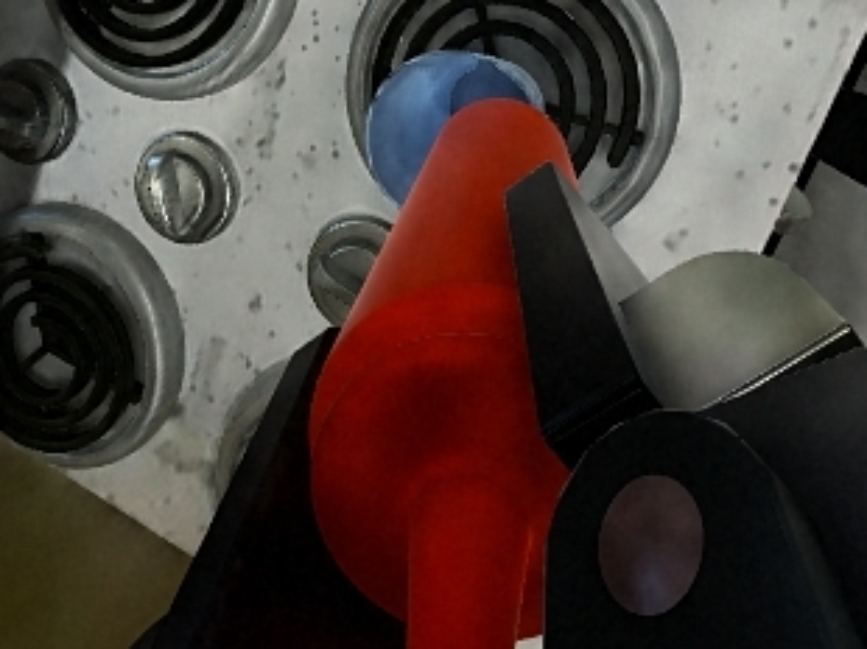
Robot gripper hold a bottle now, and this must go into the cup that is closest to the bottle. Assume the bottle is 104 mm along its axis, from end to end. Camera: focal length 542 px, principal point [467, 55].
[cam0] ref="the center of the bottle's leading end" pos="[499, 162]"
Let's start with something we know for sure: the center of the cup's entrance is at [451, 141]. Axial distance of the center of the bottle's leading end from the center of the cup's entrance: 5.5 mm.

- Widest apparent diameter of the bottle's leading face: 135 px
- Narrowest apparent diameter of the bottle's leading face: 128 px
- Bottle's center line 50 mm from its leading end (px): [490, 272]
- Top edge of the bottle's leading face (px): [500, 96]
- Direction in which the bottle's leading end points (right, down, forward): [0.09, -0.15, 0.98]
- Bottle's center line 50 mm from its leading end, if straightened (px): [449, 244]
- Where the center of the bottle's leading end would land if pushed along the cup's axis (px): [503, 156]

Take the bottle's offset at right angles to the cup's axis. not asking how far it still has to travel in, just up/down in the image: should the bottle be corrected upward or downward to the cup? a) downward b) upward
b

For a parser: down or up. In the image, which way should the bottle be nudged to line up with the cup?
up

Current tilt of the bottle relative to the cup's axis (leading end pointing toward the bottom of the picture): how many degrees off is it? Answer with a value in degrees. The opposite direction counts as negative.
-5

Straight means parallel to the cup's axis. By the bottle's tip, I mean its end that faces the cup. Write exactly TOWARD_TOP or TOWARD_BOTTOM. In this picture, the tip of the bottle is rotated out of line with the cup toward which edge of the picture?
TOWARD_TOP

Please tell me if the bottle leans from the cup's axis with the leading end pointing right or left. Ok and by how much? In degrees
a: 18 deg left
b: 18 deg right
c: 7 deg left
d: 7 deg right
c

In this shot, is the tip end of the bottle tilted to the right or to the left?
It's tilted to the left.
